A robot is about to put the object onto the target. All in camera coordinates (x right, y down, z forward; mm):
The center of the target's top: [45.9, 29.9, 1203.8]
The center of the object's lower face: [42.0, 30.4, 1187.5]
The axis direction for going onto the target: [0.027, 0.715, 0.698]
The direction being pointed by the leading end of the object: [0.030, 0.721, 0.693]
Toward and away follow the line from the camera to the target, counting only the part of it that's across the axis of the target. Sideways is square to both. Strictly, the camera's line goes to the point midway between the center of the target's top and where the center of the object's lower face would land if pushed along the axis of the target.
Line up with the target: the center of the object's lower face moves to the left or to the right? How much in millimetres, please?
right, 3.3 mm
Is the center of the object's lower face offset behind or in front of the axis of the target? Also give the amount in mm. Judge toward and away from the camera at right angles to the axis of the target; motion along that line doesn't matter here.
in front, 12.1 mm
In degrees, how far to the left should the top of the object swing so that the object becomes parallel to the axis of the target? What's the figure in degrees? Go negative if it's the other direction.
0
